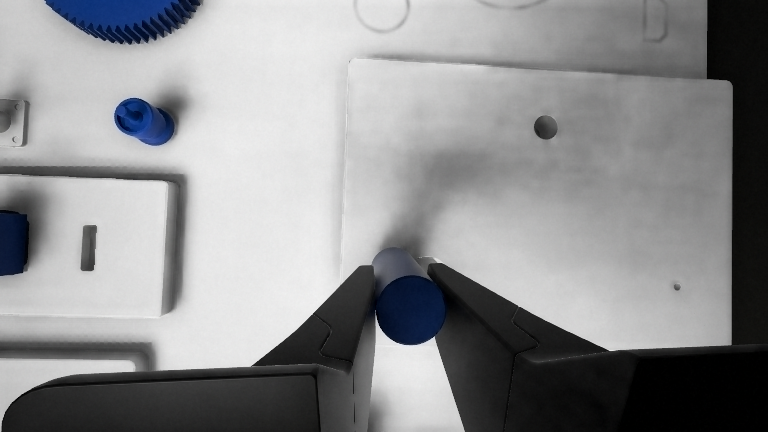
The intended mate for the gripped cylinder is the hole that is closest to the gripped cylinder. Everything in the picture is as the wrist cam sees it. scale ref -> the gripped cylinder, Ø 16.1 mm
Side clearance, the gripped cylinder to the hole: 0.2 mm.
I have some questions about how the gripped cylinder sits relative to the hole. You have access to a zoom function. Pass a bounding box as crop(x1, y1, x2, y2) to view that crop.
crop(310, 170, 500, 360)
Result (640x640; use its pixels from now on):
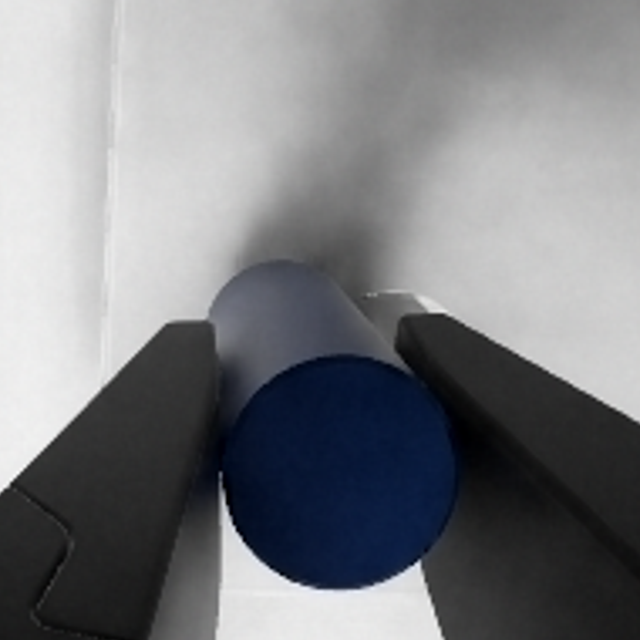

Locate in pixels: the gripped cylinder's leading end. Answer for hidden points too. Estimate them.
[280, 335]

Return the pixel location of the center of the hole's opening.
[393, 369]

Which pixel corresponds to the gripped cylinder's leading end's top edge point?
[280, 259]

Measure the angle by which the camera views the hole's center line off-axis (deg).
13°

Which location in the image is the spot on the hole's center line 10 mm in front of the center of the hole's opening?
[411, 383]

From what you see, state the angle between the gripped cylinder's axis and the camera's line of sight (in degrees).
12°

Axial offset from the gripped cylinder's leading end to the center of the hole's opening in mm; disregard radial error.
Can't tell exactly from nearly end-on: roughly 0 to 6 mm. A side view would settle it.

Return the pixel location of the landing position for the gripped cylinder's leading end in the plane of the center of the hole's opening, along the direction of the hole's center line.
[278, 332]

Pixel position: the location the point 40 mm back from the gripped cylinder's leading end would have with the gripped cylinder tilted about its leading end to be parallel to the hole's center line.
[326, 394]

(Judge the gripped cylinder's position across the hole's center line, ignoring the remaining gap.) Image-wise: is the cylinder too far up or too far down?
Too far up

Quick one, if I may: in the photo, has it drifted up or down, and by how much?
Up, 4.1 mm

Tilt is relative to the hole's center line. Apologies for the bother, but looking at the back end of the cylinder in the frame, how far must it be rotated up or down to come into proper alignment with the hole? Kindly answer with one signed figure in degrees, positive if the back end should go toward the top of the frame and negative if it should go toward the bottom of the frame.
+5°

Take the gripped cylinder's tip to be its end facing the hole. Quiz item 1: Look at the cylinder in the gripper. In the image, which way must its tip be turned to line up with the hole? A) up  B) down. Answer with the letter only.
B

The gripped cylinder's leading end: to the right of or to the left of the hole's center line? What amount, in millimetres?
Left, 12.6 mm

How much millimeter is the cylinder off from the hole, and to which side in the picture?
12.6 mm to the left
